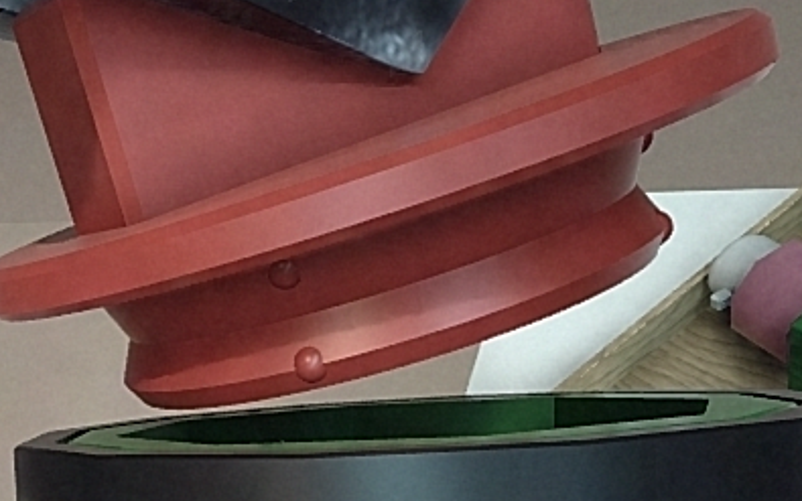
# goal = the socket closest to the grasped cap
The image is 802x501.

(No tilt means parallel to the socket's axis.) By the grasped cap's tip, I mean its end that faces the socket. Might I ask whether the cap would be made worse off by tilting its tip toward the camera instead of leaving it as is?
No
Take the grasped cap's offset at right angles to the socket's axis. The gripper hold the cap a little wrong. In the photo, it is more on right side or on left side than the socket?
Left side
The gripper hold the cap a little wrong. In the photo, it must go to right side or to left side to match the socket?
Right side
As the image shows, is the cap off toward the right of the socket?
No
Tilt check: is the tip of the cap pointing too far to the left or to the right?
right
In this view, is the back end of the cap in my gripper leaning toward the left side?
Yes
